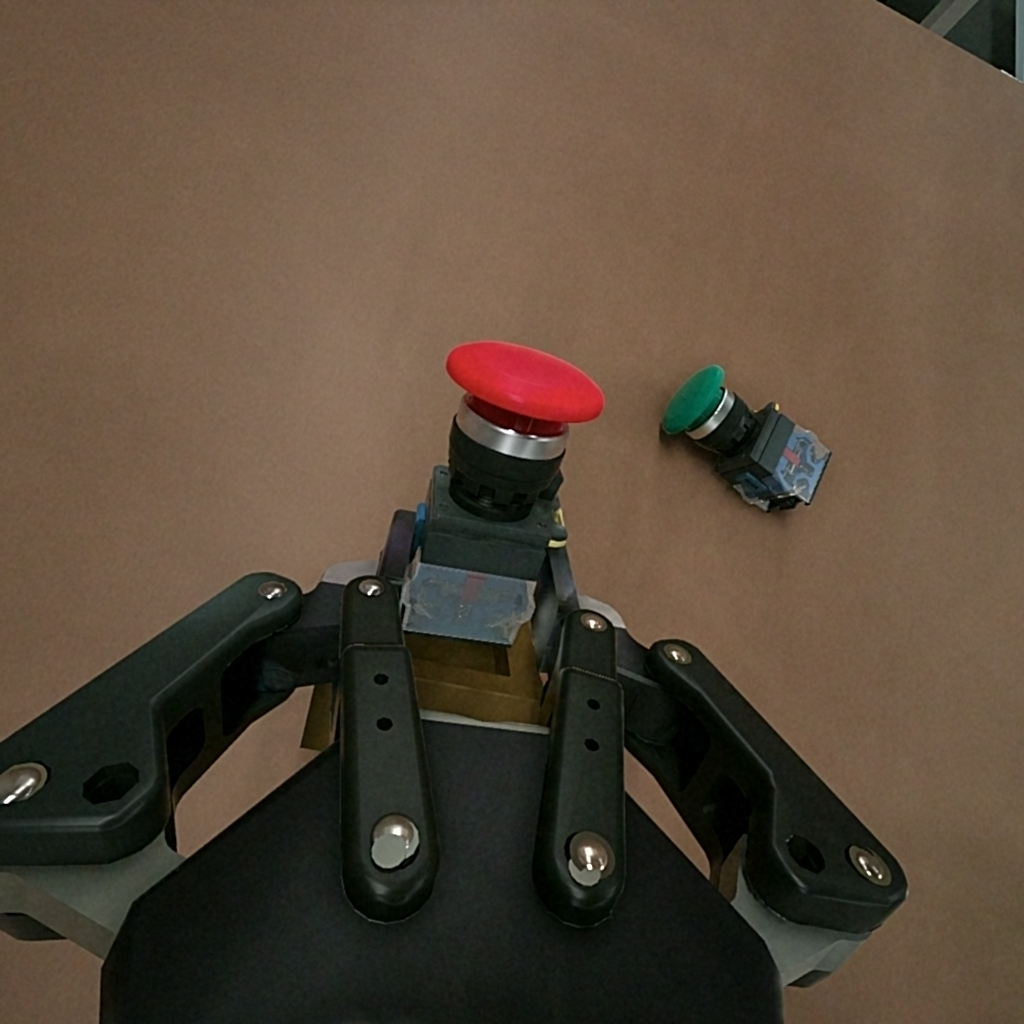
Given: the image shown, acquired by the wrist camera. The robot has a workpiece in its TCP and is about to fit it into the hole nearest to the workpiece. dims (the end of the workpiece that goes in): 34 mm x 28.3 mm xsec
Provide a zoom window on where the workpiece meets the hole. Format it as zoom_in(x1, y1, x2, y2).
zoom_in(150, 250, 750, 850)
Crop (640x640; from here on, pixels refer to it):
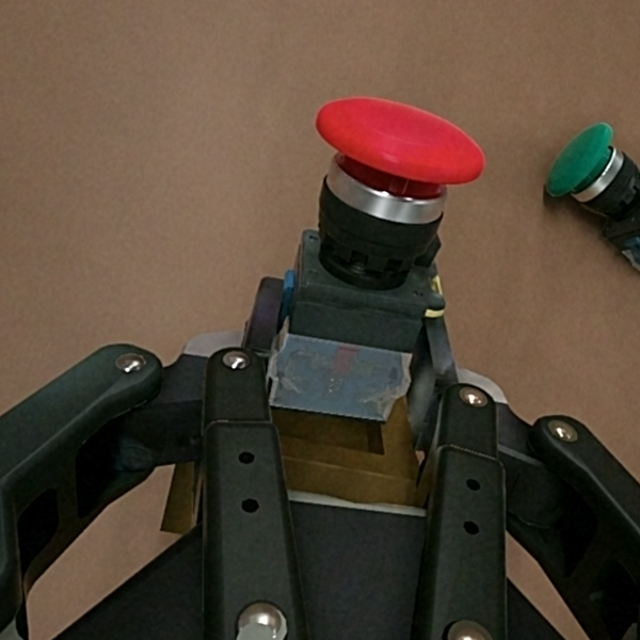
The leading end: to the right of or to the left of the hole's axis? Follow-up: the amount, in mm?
0.0 mm
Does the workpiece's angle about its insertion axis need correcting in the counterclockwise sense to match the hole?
No.
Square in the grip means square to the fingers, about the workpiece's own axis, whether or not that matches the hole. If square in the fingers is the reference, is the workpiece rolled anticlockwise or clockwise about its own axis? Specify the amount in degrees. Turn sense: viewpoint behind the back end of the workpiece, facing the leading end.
4° anticlockwise
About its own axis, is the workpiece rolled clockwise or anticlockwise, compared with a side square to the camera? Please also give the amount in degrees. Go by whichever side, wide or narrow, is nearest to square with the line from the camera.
12° anticlockwise
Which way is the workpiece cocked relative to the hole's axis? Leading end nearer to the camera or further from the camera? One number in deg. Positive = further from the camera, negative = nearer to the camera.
10
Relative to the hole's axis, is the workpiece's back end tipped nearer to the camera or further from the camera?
nearer
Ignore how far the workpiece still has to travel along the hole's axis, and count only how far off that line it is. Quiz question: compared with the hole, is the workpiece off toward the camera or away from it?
Toward it
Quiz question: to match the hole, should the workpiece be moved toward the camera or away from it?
Away from it
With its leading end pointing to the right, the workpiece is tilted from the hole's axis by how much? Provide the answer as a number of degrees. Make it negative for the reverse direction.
0
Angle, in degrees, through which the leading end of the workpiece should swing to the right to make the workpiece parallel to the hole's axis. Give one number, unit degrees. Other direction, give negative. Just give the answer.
0
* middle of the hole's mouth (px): (318, 408)
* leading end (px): (325, 384)
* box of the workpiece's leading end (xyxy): [266, 345, 383, 428]
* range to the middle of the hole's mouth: 18.0 cm
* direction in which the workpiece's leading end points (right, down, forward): [-0.28, 0.83, 0.49]
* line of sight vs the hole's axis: 57°
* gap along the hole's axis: 9.9 mm
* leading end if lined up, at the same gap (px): (327, 380)
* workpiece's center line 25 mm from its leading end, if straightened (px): (350, 308)
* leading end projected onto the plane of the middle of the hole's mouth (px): (316, 412)
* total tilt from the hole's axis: 10°
